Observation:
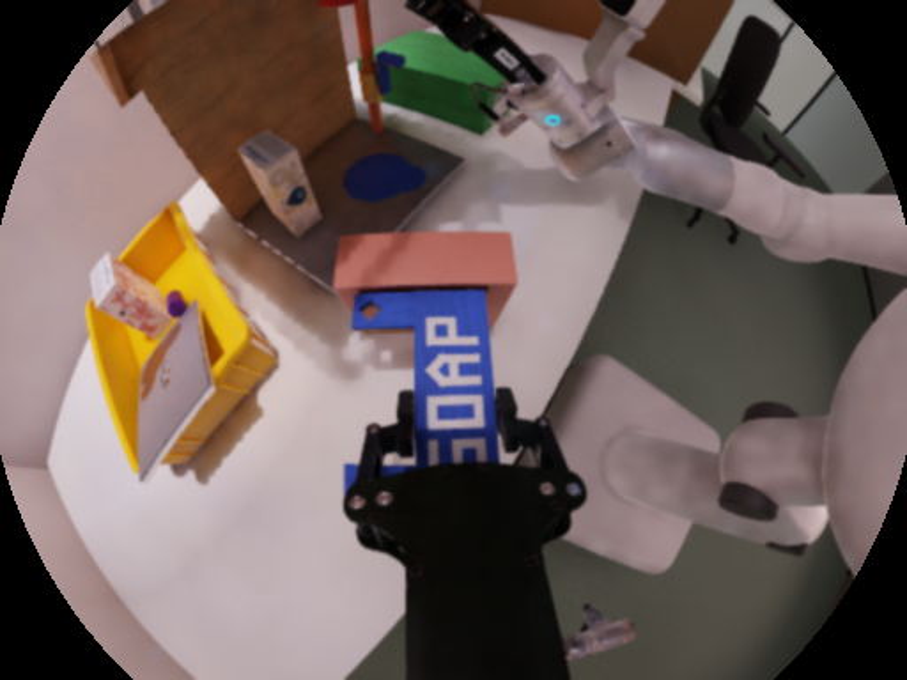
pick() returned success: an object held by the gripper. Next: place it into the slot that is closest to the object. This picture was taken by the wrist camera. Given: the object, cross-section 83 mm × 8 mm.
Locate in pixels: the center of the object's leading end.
(419, 294)

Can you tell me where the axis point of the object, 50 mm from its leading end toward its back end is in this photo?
(419, 369)

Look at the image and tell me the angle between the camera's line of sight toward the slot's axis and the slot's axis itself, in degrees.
65 deg

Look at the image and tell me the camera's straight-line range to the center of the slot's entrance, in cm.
20.8 cm

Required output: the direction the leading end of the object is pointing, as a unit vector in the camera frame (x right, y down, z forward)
[-0.04, -0.92, 0.39]

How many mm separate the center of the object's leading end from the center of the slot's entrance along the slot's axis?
3.0 mm

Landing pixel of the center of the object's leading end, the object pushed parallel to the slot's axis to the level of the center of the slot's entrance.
(419, 289)

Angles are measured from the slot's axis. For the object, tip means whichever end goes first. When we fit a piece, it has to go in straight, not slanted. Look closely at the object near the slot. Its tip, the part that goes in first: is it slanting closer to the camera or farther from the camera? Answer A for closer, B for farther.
B

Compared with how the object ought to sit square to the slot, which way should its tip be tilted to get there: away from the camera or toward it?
Toward it

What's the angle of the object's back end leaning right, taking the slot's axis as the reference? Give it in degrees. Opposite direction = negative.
-1

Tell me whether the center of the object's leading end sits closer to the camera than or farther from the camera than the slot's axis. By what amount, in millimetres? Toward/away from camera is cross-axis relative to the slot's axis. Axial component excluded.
Unclear from this view: somewhere between 5.0 mm closer and 7.0 mm farther. A closer look or another angle would help.
